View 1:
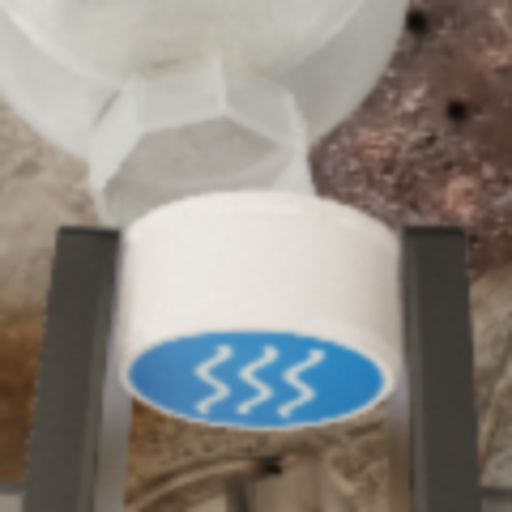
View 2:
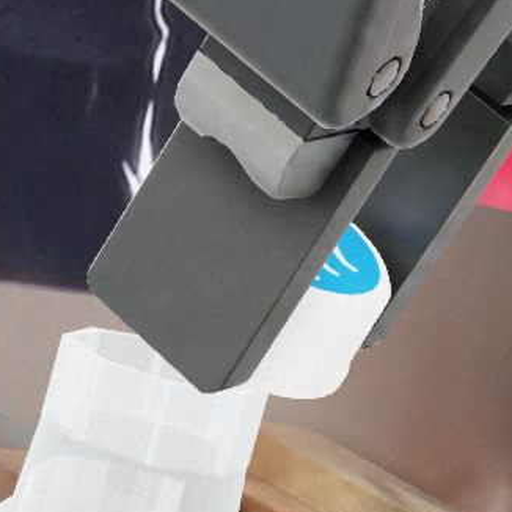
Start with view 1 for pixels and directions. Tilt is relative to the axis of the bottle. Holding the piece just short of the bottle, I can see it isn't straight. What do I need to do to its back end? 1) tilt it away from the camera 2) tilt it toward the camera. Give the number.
2

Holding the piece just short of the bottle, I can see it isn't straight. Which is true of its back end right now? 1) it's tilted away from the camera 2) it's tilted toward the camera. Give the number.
1

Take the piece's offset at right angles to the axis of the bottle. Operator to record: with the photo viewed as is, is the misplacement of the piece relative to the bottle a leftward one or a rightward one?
Rightward

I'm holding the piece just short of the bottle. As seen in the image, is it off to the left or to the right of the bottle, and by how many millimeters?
To the right, 5 mm

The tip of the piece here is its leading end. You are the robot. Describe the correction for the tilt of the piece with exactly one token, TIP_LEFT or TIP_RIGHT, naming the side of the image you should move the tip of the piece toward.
TIP_LEFT

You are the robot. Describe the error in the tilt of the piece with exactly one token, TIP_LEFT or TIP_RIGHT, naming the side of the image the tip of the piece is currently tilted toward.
TIP_RIGHT

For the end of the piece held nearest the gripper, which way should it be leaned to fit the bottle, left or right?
right

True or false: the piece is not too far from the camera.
False

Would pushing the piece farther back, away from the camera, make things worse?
Yes
